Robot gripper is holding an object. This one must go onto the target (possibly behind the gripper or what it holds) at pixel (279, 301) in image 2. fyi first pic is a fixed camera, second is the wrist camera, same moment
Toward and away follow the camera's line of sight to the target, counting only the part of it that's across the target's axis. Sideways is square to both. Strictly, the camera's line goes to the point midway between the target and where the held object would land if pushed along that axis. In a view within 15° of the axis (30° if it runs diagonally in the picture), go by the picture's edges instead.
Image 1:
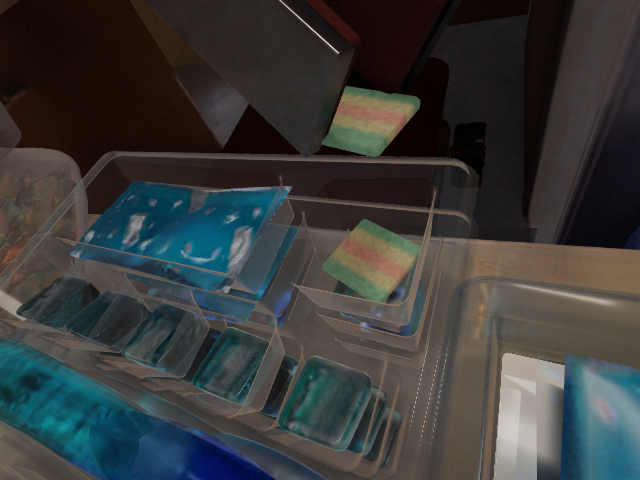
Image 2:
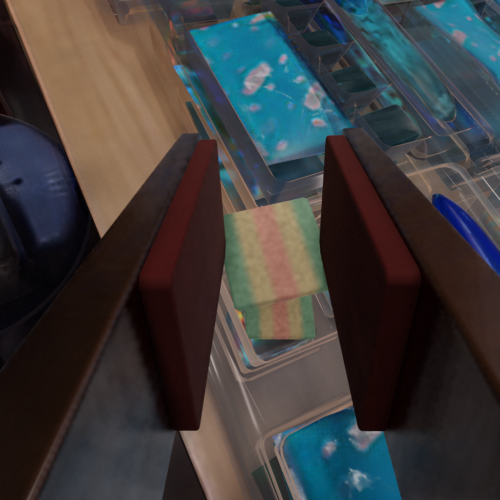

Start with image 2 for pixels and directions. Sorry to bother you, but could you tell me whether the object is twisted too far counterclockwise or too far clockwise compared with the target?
Counterclockwise
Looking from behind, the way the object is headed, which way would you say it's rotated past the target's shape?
Counterclockwise.
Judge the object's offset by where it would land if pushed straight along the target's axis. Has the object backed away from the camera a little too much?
No
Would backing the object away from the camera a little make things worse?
No
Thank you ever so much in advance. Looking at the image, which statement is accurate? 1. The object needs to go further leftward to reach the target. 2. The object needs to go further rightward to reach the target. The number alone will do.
2
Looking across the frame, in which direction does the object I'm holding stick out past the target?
To the left.
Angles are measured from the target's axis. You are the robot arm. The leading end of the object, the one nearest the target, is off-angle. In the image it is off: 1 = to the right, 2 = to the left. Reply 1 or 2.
1
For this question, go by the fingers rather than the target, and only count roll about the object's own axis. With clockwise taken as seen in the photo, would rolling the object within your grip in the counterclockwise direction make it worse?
Yes
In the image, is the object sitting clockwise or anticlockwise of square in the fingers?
anticlockwise
